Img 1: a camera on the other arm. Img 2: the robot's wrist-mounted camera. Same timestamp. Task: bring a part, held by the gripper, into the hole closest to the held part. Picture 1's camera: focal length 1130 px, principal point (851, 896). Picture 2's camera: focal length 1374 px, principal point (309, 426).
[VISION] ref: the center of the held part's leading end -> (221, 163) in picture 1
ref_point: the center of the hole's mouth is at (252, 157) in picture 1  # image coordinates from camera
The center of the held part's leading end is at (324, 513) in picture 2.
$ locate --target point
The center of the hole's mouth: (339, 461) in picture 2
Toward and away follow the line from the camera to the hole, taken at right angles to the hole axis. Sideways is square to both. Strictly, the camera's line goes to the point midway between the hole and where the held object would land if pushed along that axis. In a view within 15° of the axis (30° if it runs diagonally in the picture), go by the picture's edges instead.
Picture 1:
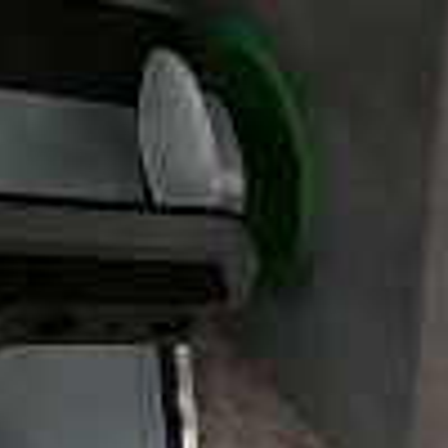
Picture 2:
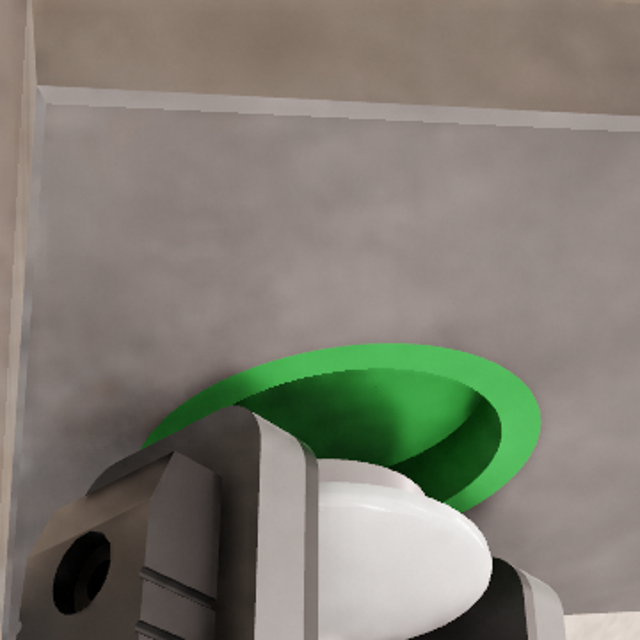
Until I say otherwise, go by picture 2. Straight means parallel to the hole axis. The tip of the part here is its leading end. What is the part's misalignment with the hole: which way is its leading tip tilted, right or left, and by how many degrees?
Right, 7 degrees
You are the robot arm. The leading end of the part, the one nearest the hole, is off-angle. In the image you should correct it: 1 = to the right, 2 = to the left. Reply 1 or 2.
2
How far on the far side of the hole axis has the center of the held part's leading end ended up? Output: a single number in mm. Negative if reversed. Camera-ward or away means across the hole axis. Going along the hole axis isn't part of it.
1.3
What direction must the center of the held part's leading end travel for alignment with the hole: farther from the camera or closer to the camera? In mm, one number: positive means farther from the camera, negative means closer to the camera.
-1.3
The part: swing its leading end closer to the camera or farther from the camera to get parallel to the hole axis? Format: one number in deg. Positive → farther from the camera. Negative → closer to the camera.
-3
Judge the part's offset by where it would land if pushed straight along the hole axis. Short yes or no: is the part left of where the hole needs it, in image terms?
Yes
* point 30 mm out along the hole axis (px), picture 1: (57, 147)
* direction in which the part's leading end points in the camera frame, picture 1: [0.72, -0.28, 0.63]
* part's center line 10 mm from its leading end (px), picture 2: (326, 612)
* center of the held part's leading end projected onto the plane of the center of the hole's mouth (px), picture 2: (317, 472)
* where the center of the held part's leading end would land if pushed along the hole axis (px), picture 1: (247, 165)
